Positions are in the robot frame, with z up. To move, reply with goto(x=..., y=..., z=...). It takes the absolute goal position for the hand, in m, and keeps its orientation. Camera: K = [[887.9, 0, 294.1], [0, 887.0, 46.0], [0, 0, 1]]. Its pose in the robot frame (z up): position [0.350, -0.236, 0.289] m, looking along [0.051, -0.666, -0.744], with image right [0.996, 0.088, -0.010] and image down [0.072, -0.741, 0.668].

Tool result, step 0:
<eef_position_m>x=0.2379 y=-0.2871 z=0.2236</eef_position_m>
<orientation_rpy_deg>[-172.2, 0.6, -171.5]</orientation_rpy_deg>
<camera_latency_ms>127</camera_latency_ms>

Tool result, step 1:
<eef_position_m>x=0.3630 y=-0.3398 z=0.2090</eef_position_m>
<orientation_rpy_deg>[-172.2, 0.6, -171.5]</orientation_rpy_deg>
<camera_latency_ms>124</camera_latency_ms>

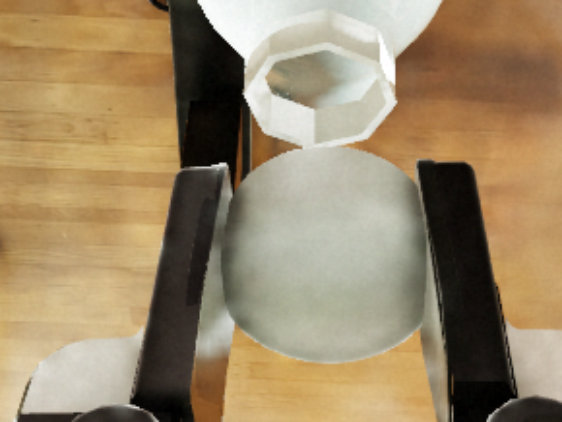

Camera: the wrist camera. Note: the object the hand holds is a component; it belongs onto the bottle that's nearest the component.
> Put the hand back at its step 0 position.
goto(x=0.2379, y=-0.2871, z=0.2236)
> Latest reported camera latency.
124 ms
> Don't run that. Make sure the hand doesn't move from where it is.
goto(x=0.3630, y=-0.3398, z=0.2090)
